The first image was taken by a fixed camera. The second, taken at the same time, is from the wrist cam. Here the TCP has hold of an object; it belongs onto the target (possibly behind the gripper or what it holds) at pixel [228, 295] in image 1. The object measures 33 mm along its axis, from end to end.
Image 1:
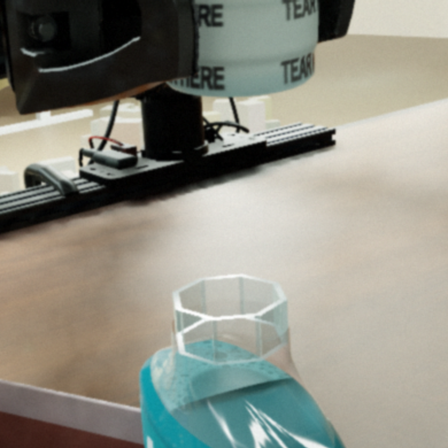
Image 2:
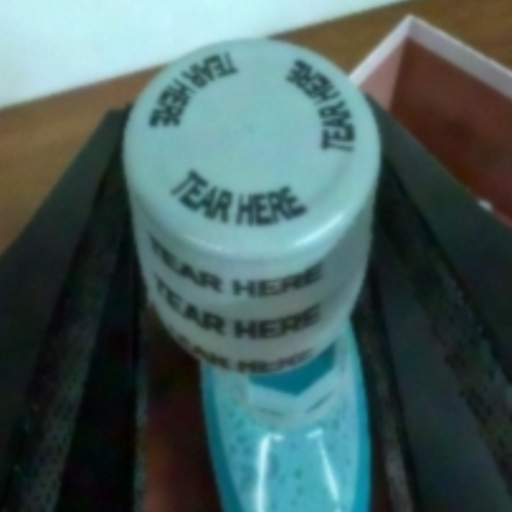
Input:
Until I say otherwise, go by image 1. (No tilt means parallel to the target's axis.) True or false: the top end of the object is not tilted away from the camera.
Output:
True

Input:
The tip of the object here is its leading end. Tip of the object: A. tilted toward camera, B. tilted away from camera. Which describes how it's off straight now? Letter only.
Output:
B

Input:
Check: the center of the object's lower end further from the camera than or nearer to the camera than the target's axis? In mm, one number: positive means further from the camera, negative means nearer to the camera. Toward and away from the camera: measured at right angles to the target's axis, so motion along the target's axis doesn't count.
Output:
5.7

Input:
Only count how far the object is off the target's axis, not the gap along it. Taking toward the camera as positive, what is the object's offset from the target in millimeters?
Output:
-5.7 mm

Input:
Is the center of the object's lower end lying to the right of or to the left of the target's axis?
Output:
Right

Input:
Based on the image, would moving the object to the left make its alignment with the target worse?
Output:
No

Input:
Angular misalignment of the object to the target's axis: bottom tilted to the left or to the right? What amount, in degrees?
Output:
Left, 2°

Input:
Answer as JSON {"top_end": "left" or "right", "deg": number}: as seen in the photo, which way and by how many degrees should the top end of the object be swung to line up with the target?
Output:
{"top_end": "left", "deg": 2}
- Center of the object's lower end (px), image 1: [238, 78]
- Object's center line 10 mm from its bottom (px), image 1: [237, 30]
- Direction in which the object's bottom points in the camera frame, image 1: [0.07, 0.89, 0.44]
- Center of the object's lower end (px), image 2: [253, 257]
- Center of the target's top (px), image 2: [284, 328]
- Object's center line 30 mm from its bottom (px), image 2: [250, 139]
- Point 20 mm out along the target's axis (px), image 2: [287, 293]
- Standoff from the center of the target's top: 47.5 mm
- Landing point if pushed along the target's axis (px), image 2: [255, 349]
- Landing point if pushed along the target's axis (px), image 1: [246, 285]

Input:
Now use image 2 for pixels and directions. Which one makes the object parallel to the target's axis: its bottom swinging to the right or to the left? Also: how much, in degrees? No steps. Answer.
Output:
0°

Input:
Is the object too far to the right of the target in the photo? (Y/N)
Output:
N

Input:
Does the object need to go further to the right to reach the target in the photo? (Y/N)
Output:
Y
